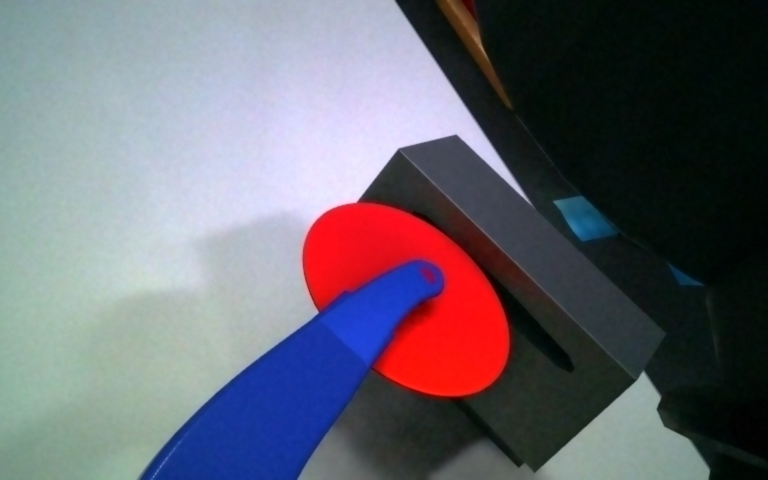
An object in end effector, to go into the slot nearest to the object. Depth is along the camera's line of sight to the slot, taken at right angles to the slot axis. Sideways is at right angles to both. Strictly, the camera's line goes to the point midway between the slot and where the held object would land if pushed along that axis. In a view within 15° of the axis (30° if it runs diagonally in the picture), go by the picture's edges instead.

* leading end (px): [448, 237]
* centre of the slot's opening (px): [490, 290]
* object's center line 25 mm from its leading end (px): [417, 283]
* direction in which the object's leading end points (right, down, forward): [0.38, -0.47, 0.80]
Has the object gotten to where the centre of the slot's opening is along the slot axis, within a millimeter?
yes
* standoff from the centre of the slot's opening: 1.0 mm
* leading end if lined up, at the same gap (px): [489, 290]
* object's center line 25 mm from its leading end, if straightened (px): [410, 256]
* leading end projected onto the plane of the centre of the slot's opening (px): [449, 237]
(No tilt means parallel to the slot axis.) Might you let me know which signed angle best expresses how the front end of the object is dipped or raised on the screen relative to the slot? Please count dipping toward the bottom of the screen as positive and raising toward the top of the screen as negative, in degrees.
-16°
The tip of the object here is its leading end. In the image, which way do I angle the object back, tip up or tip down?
Tip down
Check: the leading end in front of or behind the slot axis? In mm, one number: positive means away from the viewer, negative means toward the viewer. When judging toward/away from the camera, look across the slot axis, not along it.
2.6
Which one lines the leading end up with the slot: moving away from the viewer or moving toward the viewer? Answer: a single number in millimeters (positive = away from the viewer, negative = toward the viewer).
-2.6
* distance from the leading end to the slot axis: 18.8 mm
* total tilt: 17°
